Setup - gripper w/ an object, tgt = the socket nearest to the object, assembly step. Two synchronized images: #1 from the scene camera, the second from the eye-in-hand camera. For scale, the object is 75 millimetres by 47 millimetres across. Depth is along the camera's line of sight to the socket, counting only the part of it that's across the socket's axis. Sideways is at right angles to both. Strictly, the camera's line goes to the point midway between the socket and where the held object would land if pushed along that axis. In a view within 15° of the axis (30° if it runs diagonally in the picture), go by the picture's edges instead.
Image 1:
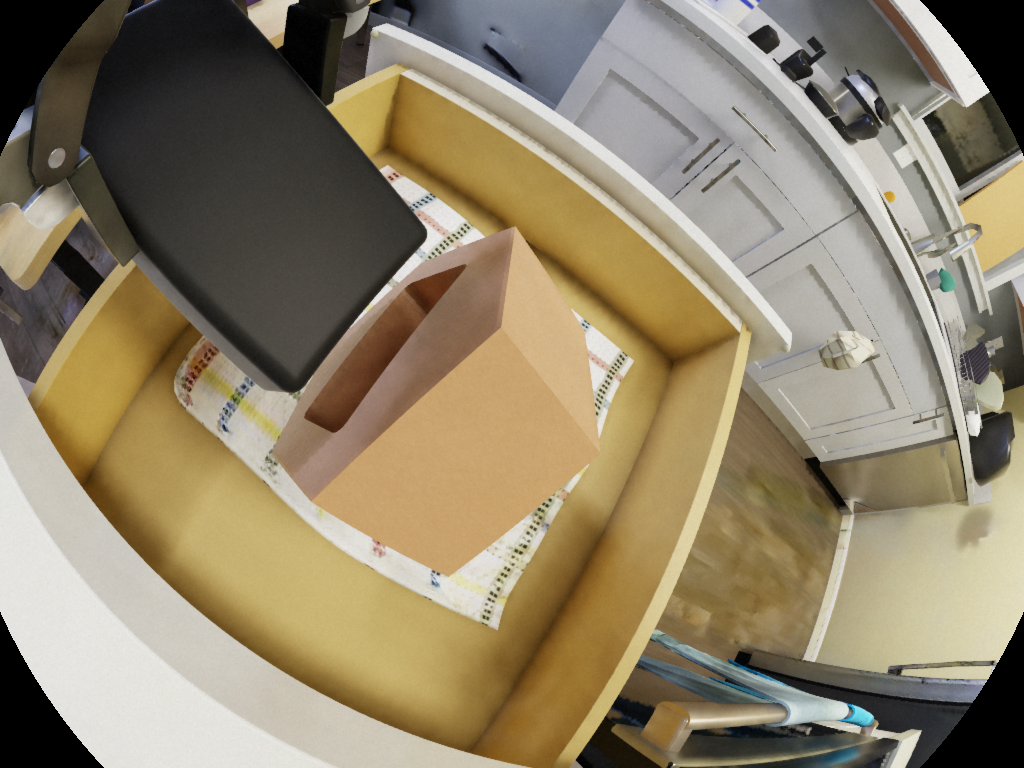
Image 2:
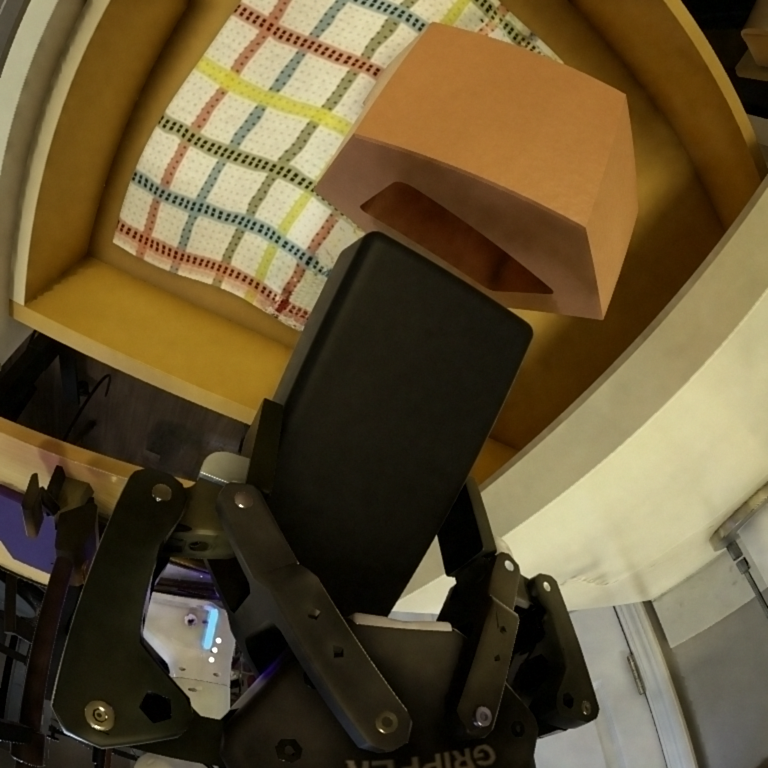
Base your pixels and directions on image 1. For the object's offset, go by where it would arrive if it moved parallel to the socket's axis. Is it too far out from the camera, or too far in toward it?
Too far out from the camera, 1.6 mm.
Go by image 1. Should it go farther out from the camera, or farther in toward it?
Farther in toward the camera, 1.6 mm.
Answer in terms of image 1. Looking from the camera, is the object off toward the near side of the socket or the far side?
Far side
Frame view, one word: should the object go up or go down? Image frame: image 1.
up
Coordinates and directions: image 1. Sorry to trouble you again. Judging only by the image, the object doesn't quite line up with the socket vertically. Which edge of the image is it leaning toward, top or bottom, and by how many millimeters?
Bottom, 1.7 mm
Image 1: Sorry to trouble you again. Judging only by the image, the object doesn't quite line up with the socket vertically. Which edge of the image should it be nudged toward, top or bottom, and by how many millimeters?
Top, 1.7 mm
